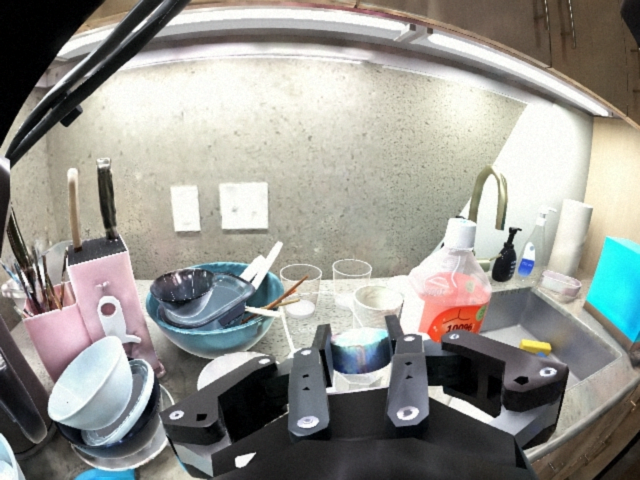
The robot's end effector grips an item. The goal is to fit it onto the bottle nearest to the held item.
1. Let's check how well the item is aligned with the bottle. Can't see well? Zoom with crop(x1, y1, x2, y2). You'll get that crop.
crop(320, 320, 420, 420)
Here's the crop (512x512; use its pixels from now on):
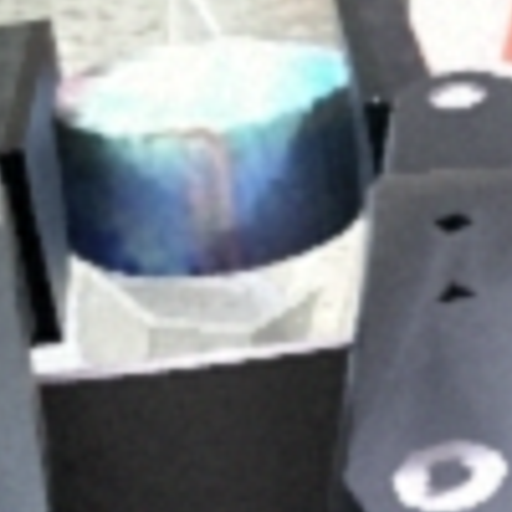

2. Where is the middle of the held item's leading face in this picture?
(213, 215)

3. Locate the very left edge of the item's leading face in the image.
(60, 227)

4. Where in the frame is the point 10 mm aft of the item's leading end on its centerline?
(203, 131)

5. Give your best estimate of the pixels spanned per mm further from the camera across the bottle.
5.9

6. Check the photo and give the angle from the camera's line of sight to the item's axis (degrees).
68 degrees

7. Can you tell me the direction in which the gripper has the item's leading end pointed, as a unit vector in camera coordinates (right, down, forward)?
[0.14, 0.99, -0.04]

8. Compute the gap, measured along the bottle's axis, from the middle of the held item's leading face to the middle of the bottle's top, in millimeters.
8 mm

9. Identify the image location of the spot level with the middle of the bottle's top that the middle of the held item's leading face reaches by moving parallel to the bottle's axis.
(205, 268)

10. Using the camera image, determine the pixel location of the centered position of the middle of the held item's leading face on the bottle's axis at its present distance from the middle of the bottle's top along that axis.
(211, 195)

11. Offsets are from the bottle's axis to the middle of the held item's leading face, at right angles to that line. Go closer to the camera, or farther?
Farther.

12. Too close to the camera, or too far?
Too close.

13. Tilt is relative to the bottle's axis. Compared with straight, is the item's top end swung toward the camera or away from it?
The top end is swung away from the camera.

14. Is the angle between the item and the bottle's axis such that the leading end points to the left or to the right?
right

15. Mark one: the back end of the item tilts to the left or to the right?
left
